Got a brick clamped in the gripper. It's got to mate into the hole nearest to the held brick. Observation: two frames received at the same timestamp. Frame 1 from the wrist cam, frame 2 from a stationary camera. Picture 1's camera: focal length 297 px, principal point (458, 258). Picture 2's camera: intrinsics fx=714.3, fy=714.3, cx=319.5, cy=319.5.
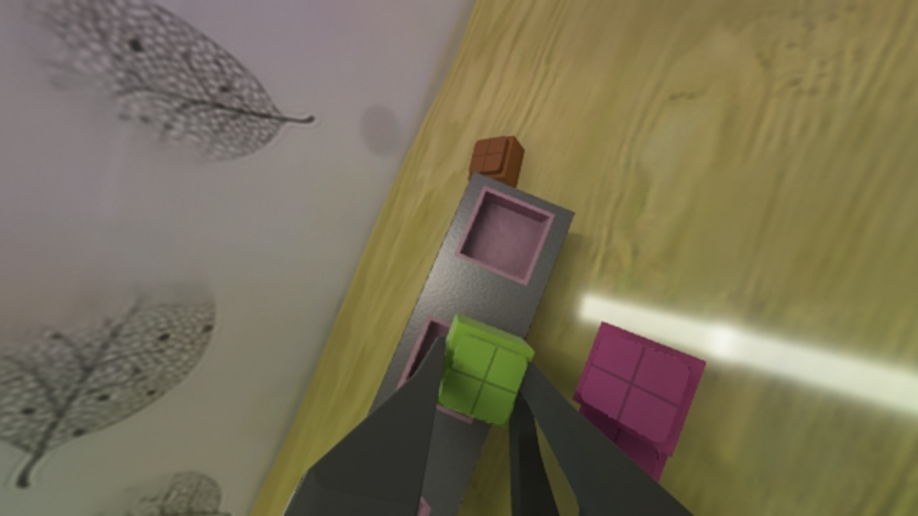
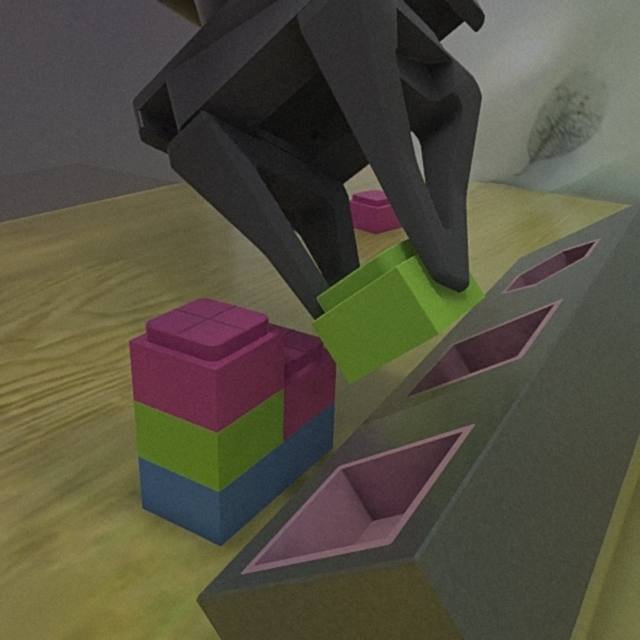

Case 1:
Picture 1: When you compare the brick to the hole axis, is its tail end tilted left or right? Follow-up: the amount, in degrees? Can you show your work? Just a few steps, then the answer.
Leading end at (476, 359)
20 mm back along its center line: (482, 376)
If it were straight, that would be at (479, 371)
The difference has a component of 2.9 px right
At about 2.65 px/mm, that's 2.9 / 2.65 = 1.1 mm
Its tail end leans asin(1.1 / 20) = 3° that way, so its leading end points left
Answer: 3° right

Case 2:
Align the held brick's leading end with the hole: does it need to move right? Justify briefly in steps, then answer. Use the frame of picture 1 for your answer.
Leading end at (476, 359), hole at (449, 368)
Gap along the axis ≈ 12.0 mm
Pushed straight in, it lands at (474, 353)
Its miss has a component of 25.5 px right
Scale that way ≈ 2.06 px/mm
Offset = 25.5 / 2.06 = 12.4 mm
Answer: no

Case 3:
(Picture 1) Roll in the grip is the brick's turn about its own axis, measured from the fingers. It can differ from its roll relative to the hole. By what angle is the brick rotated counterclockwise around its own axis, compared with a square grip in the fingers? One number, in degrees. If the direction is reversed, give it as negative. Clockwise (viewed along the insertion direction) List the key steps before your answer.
Across its leading end, its midline runs from (443, 346) to (509, 371)
Square in the fingers, that would run from (441, 351) to (510, 366)
So it's rolled about 9° clockwise
Answer: -9

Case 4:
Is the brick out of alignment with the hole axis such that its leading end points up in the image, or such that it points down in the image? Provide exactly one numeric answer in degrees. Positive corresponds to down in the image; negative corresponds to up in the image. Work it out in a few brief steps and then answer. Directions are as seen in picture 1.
Leading end at (476, 359)
20 mm back along its center line: (482, 376)
If it were straight, that would be at (479, 371)
The difference has a component of 5.4 px down in the image
At about 2.74 px/mm, that's 5.4 / 2.74 = 2.0 mm
Its tail end leans asin(2.0 / 20) = 6° that way, so its leading end points up in the image
Answer: -6

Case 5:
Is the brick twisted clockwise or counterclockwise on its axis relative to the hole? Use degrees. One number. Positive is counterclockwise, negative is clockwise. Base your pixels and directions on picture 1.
2

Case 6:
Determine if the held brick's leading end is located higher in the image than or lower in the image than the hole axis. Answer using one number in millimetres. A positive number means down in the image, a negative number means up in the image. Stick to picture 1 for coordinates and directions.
-7.0

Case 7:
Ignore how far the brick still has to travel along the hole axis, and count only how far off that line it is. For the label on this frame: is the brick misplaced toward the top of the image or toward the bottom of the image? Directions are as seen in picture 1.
Top

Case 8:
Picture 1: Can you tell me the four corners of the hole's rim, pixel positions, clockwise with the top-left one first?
(430, 319), (496, 348), (468, 418), (401, 388)

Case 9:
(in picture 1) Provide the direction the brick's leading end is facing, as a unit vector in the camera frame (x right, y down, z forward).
[-0.05, 0.01, 1.00]

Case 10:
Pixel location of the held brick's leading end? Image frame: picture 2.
(418, 339)

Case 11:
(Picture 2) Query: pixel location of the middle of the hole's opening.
(481, 350)

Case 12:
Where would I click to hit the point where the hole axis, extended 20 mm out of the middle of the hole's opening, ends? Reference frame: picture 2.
(445, 287)

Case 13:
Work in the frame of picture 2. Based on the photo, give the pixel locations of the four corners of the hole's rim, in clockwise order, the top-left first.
(453, 345), (555, 303), (517, 356), (405, 397)

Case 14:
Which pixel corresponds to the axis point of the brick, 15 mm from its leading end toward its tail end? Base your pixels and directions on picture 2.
(388, 292)

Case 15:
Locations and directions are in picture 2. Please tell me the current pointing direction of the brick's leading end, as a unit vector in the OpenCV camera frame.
[0.53, 0.85, -0.03]

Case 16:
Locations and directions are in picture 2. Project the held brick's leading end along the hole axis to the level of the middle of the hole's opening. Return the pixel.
(440, 377)
